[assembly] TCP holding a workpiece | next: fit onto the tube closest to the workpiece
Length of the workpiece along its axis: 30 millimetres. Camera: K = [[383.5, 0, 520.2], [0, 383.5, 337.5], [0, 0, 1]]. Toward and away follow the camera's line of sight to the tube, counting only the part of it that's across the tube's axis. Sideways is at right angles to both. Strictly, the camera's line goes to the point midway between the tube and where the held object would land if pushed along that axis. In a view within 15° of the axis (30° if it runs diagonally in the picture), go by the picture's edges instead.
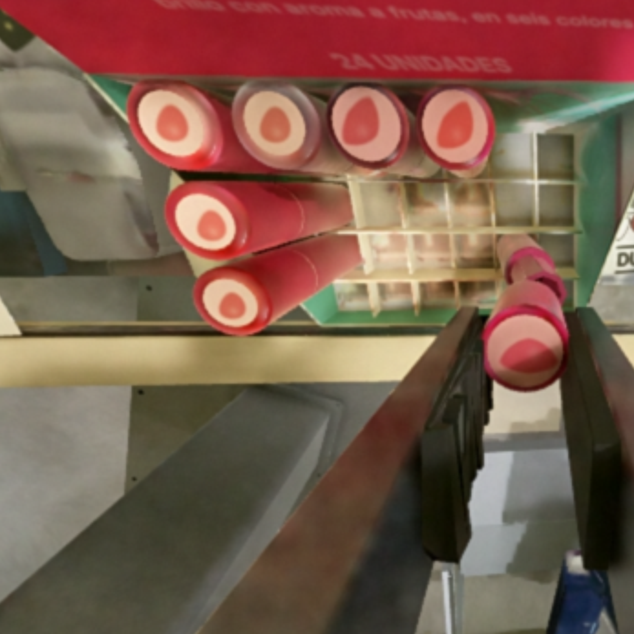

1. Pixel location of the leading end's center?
[527, 313]

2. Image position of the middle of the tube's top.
[543, 294]

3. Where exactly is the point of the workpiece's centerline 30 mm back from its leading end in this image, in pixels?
[524, 351]

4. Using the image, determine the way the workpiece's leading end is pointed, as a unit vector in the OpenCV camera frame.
[0.03, -0.29, 0.96]

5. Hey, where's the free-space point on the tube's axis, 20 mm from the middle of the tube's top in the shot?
[557, 318]

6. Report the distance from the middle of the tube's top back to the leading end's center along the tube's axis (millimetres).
4 mm

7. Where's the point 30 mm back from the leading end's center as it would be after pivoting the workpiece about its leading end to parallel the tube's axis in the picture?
[547, 362]

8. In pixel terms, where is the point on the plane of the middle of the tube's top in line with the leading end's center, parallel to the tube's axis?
[525, 308]

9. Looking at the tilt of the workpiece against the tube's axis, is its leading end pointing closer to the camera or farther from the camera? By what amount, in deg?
farther, 7.3 degrees

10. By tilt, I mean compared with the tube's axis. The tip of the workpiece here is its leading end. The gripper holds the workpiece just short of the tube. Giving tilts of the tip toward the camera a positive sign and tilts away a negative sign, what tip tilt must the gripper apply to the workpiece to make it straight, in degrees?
+7.3°

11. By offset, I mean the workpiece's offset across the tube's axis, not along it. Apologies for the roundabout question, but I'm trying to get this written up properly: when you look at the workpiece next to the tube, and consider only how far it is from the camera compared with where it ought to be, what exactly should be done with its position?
Move it closer to the camera

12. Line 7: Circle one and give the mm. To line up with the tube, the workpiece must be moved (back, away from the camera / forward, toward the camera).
Forward, toward the camera, 1 mm

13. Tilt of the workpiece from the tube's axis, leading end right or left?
right

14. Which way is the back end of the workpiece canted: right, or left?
It's canted left.
